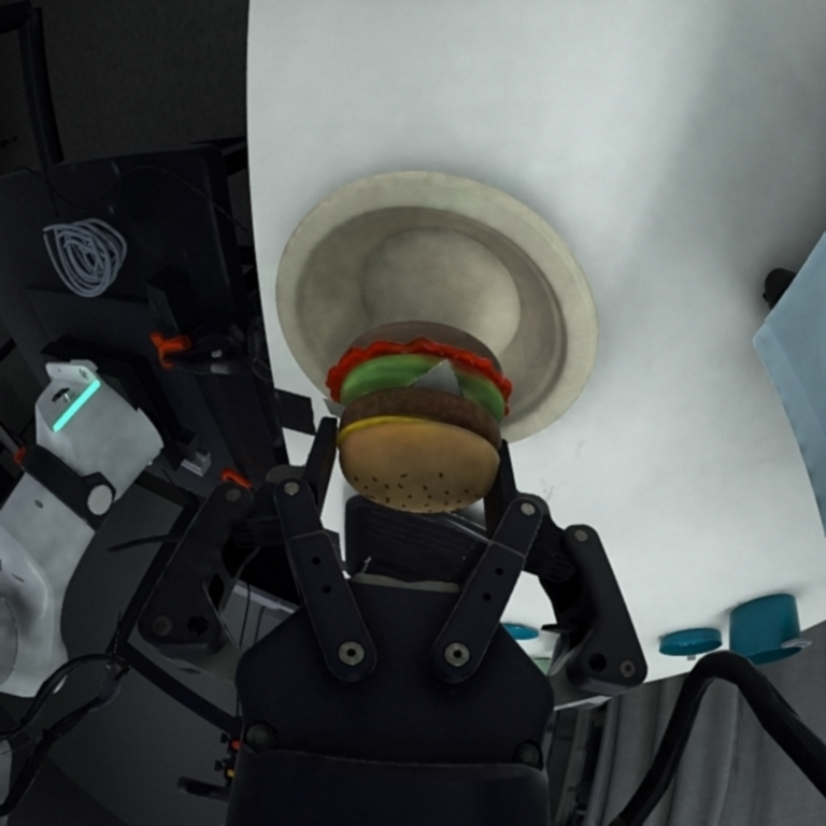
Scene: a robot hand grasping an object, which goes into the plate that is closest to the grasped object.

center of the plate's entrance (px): (426, 341)
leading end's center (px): (421, 371)
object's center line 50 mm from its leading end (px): (410, 471)
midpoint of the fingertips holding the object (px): (412, 436)
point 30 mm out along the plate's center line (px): (408, 383)
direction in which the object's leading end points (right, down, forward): [0.10, -0.86, 0.50]
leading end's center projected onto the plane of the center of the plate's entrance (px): (427, 356)
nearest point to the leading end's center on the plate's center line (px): (420, 356)
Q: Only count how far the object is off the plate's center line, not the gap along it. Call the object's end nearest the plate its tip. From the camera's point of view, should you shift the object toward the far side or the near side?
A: The near side
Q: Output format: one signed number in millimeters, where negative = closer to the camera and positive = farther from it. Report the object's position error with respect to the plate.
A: 7.9
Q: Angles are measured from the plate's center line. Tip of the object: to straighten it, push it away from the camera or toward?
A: Away
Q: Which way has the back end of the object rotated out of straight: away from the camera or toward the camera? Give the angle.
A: Away from the camera, 9°
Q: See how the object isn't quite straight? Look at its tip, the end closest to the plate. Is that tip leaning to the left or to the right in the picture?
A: Left
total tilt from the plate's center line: 16°
